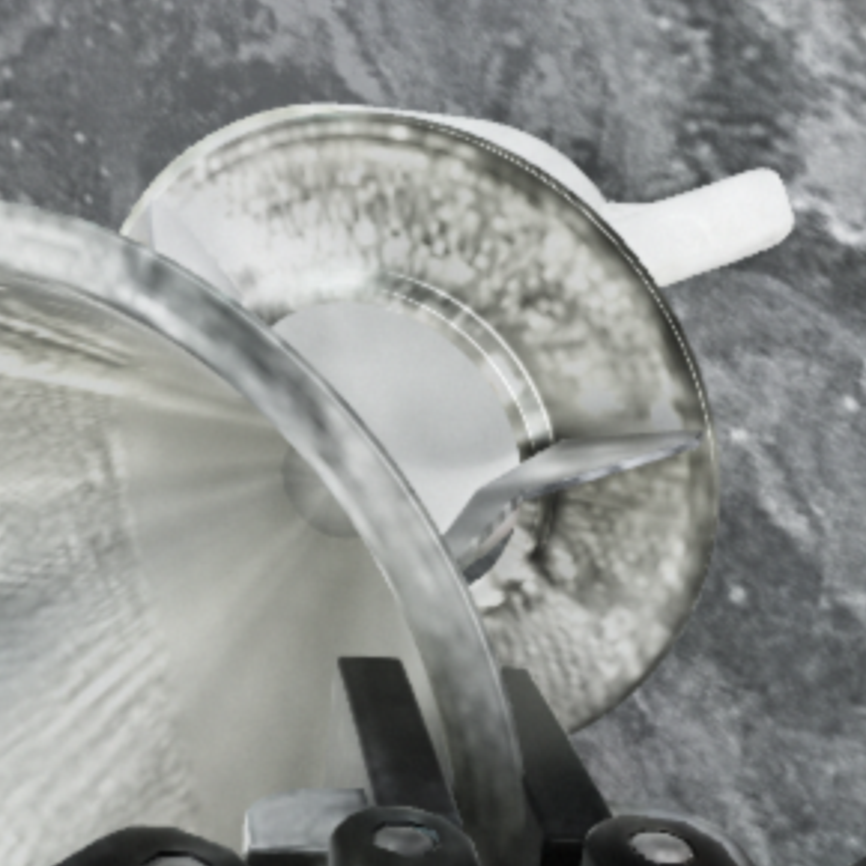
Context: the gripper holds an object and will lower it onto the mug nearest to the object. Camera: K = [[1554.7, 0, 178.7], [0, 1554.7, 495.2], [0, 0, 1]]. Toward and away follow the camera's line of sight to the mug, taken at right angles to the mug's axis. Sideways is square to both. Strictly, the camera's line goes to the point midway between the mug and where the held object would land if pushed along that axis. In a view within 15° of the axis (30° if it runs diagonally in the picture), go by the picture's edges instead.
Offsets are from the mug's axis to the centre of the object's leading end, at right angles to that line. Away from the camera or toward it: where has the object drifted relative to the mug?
Toward it
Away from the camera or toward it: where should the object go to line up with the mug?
Away from it
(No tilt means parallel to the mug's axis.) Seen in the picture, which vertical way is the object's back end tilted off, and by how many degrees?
Down, 3°
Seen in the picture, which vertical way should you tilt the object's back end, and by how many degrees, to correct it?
Up, 3°
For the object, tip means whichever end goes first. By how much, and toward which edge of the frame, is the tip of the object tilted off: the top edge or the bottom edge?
3° toward the top edge
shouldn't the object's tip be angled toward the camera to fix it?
no
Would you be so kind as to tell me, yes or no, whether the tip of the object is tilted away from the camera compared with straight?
No
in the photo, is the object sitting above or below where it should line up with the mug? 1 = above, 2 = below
2
